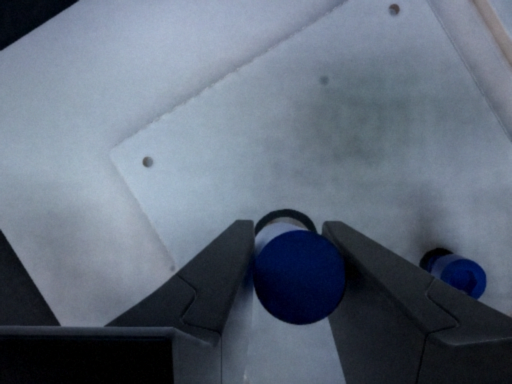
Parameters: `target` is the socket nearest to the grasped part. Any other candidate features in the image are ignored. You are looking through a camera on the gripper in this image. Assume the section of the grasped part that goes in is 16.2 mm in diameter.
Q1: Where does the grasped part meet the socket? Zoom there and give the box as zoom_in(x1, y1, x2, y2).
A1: zoom_in(150, 140, 360, 350)
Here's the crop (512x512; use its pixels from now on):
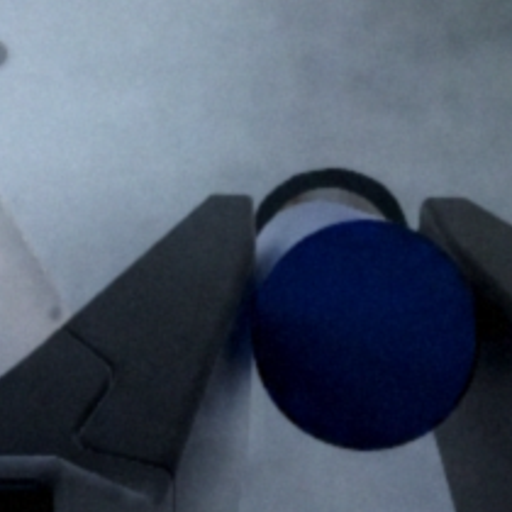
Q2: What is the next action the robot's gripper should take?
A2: Tilt the grasped part's back end 2° to the left and 5° toward the bottom of the picture, pivoting on its leading end. Move the grasped part 1.7 mm to the right and 1.0 mm toward the bottom of the picture. Then slide it straight in.
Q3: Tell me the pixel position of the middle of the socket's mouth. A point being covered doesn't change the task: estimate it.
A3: x=328, y=253
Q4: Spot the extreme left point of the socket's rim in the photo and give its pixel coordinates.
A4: x=262, y=253
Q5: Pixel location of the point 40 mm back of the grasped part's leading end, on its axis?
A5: x=352, y=315
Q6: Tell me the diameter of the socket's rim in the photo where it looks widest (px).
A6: 132 px
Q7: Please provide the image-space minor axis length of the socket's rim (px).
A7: 129 px
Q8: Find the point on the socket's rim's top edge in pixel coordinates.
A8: x=329, y=187
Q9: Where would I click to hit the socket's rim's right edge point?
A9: x=395, y=253
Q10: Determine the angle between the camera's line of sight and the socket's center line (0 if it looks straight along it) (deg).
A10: 9°
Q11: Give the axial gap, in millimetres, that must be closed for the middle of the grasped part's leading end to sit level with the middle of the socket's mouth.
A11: Unclear from nearly end-on: roughly 7 to 23 mm. A look from the side would help.
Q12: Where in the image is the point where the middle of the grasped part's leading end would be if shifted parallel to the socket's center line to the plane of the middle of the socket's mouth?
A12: x=315, y=245
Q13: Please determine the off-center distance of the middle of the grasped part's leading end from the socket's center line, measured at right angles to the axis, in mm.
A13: 2.0 mm
